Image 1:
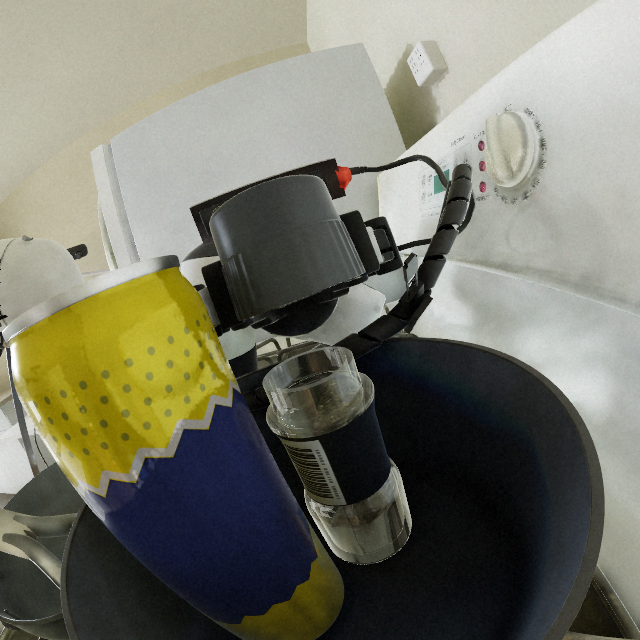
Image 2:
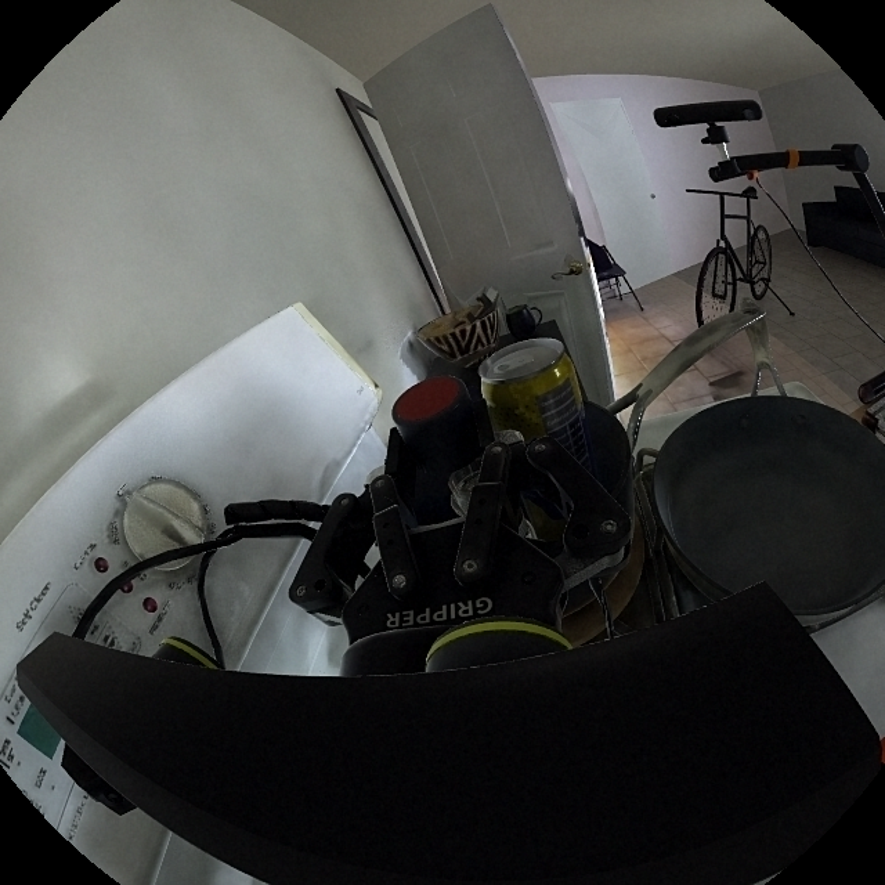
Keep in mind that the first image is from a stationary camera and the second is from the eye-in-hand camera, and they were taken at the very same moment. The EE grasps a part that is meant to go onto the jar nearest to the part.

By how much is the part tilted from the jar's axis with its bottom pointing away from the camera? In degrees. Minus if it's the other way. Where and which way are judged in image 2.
9
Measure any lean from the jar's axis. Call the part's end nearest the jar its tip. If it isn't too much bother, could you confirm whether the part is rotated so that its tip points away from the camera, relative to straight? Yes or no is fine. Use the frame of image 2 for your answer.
Yes
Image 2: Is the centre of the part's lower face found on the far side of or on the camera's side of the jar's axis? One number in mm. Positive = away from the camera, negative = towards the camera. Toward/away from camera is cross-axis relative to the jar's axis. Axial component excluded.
2.0
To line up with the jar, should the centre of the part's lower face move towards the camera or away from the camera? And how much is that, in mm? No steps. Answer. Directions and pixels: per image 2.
2.0 mm towards
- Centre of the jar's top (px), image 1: (306, 367)
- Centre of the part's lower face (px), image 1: (301, 296)
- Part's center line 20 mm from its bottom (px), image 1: (280, 239)
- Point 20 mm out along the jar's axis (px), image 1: (288, 313)
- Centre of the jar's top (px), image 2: (474, 474)
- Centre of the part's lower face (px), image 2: (449, 445)
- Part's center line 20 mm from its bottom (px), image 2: (436, 418)
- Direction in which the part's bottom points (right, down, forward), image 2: [0.35, 0.71, 0.61]
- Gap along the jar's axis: 24.1 mm
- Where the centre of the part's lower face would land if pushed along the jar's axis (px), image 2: (464, 477)
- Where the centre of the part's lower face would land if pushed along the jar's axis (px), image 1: (323, 361)
